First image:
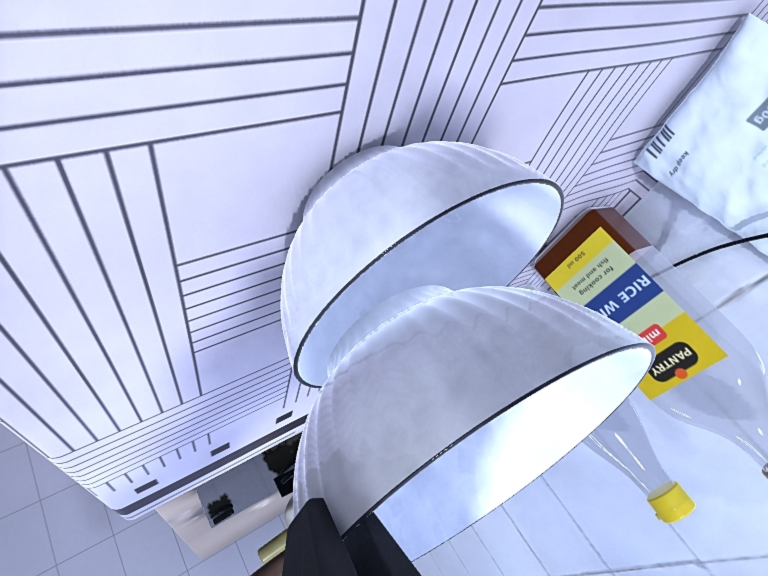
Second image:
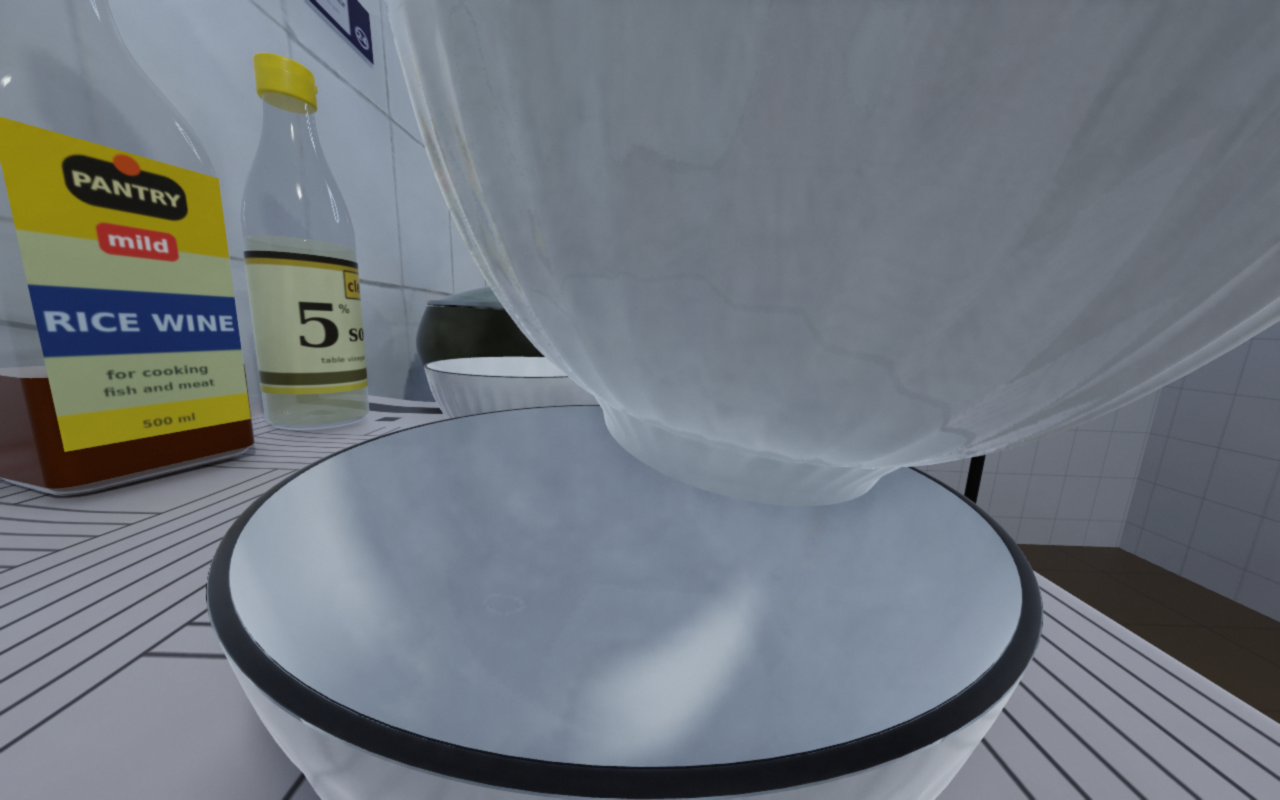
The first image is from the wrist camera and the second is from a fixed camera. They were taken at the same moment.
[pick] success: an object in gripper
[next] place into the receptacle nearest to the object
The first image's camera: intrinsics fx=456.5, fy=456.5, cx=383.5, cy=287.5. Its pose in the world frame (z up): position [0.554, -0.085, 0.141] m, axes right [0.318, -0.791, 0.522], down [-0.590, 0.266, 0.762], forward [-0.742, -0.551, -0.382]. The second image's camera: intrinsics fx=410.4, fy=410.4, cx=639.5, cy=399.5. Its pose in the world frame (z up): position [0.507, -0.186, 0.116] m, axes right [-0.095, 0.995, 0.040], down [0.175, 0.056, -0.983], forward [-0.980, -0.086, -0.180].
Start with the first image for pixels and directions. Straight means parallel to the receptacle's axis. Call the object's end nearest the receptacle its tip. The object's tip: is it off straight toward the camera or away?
Away, by 11.9°.
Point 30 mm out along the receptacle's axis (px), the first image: (483, 365)
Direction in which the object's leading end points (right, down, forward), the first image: [-0.49, -0.67, 0.56]
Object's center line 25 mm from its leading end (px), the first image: (434, 397)
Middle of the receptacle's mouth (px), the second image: (633, 462)
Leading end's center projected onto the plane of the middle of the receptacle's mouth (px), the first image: (386, 327)
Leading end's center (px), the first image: (396, 341)
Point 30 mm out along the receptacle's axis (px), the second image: (639, 305)

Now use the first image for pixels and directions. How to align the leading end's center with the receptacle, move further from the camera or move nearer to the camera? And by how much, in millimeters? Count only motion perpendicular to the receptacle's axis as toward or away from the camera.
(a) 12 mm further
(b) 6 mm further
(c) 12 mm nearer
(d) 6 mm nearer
b

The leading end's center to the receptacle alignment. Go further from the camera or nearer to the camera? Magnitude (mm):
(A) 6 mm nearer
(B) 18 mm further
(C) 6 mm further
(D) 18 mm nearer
C
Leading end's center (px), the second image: (734, 426)
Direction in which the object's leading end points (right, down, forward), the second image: [-0.12, 0.92, 0.36]
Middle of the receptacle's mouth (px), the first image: (435, 299)
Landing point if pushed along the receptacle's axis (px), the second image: (731, 456)
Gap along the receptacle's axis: 7 mm
